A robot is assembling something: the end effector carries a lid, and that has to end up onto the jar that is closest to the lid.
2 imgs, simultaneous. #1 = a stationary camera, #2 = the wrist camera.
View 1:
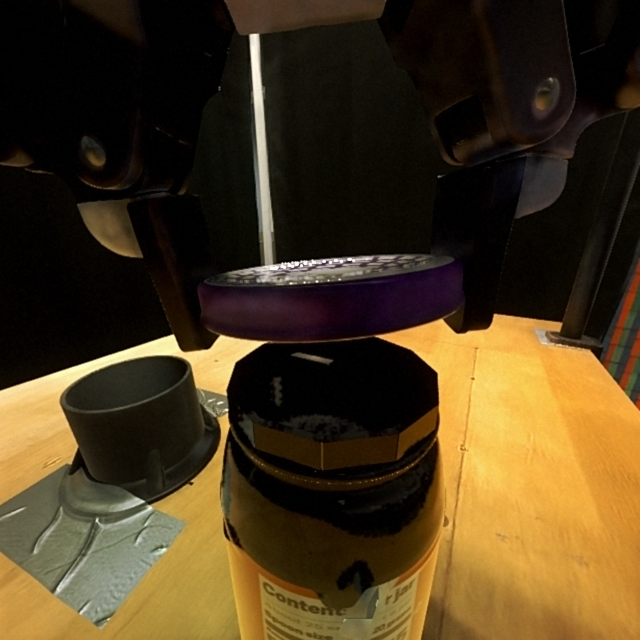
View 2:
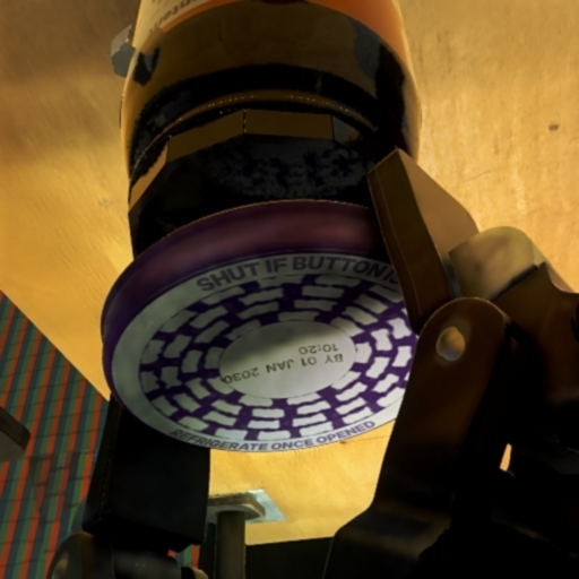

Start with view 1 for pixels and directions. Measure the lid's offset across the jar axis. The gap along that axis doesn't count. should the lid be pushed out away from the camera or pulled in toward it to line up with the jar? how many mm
pulled in toward the camera, 1.2 mm

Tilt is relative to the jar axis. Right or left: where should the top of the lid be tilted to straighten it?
right

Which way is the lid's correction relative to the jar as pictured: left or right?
Right

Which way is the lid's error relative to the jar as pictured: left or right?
Left

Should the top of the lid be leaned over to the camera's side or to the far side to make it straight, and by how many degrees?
To the camera's side, 2 degrees.
